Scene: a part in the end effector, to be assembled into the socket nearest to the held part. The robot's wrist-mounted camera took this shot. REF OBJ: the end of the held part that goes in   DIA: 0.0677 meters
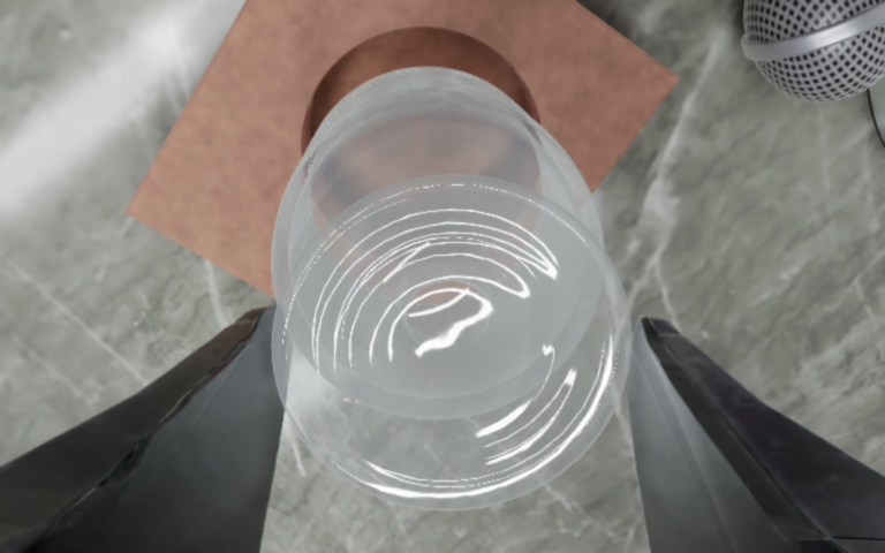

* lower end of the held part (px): [426, 192]
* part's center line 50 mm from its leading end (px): [435, 242]
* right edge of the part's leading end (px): [549, 191]
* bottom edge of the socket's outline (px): [423, 264]
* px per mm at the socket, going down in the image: 3.3
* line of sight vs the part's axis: 12.6°
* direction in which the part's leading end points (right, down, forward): [-0.05, -0.30, 0.95]
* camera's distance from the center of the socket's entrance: 26.7 cm
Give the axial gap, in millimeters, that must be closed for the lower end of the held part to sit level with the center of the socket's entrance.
Unclear from nearly end-on: probably 7 to 35 mm. A look from the side would settle it.
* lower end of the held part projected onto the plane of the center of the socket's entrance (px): [424, 169]
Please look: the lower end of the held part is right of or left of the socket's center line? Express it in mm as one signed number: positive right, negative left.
0.4
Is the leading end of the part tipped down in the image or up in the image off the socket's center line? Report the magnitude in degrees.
down, 3.9°
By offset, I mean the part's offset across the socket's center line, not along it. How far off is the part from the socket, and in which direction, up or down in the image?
5.4 mm down
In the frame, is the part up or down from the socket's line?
It's down from the line in the frame.
